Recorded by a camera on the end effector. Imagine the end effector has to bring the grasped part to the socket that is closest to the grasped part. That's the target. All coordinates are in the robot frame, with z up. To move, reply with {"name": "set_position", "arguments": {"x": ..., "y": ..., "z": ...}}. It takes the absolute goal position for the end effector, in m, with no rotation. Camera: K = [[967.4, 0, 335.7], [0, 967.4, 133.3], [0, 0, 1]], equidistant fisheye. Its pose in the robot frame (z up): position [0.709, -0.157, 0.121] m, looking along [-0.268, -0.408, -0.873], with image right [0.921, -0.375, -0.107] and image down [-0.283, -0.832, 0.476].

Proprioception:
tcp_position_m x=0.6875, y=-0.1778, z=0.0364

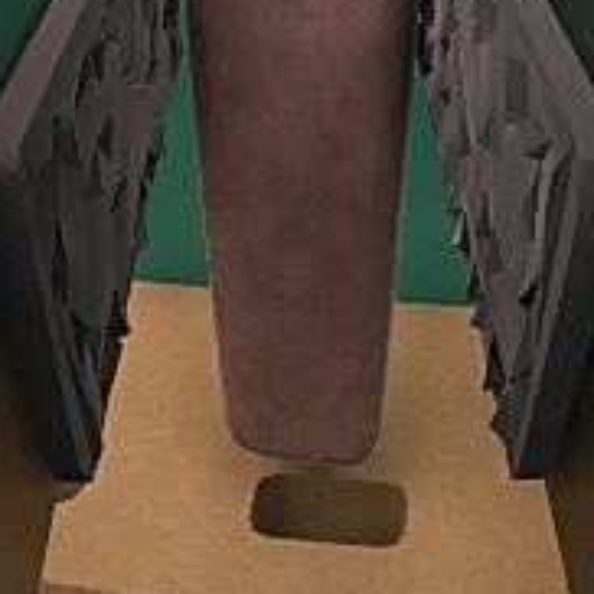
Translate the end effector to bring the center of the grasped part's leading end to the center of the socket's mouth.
{"name": "set_position", "arguments": {"x": 0.6867, "y": -0.1879, "z": 0.0391}}
